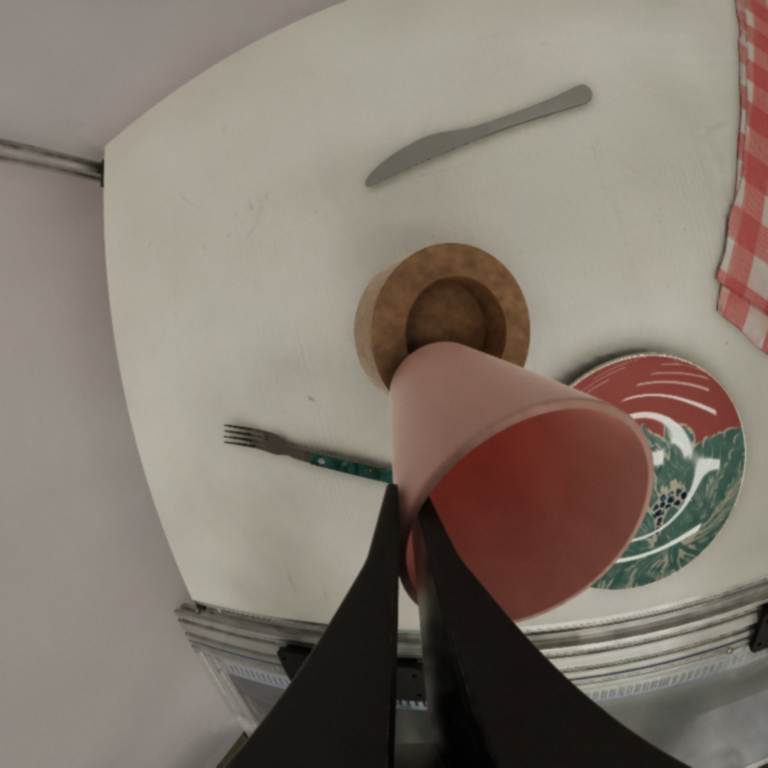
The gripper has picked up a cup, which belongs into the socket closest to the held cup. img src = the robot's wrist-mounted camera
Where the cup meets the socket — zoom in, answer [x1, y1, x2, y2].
[328, 140, 768, 580]
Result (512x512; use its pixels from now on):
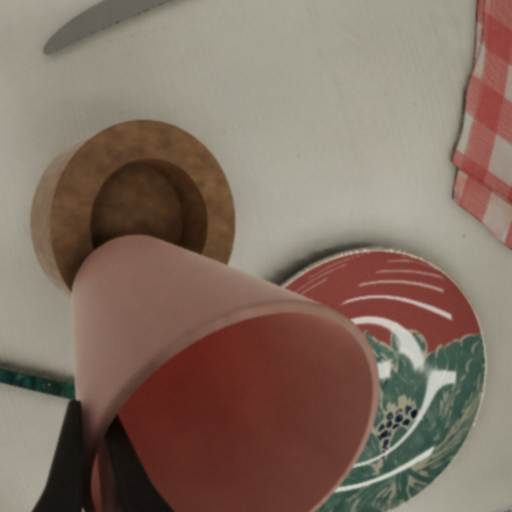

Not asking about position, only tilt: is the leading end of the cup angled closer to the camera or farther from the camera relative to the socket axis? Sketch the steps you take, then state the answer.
Leading end at (132, 294)
50 mm back along its center line: (162, 336)
If it were straight, that would be at (185, 316)
The difference has a component of 15.3 px closer to the camera
At about 2.09 px/mm, that's 15.3 / 2.09 = 7.3 mm
Its back end leans asin(7.3 / 50) = 8° that way, so its leading end points farther from the camera
Final answer: Farther

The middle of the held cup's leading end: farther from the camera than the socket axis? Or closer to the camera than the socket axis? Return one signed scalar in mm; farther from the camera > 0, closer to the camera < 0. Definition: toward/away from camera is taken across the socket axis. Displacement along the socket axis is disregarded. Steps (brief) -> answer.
Leading end at (132, 294), socket at (152, 225)
Gap along the axis ≈ 7.5 mm
Pushed straight in, it lands at (125, 291)
Its miss has a component of 11.1 px closer to the camera
Scale that way ≈ 1.74 px/mm
Offset = 11.1 / 1.74 = 6.4 mm
Final answer: -6.4

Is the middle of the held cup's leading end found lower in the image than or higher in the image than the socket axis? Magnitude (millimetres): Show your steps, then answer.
Leading end at (132, 294), socket at (152, 225)
Gap along the axis ≈ 7.5 mm
Pushed straight in, it lands at (125, 291)
Its miss has a component of 71.1 px down in the image
Scale that way ≈ 1.96 px/mm
Offset = 71.1 / 1.96 = 36.3 mm
Final answer: Lower, 36.3 mm

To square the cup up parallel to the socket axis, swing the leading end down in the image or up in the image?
Down

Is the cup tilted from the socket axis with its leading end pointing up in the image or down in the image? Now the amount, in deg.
Up, 11°

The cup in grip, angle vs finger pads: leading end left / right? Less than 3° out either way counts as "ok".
Left
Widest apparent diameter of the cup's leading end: 122 px
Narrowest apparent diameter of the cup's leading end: 110 px
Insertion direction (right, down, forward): [-0.30, -0.16, 0.94]
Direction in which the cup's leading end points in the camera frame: [-0.11, -0.32, 0.94]
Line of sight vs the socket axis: 28°
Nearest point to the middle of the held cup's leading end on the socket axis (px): (159, 225)
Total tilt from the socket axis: 14°
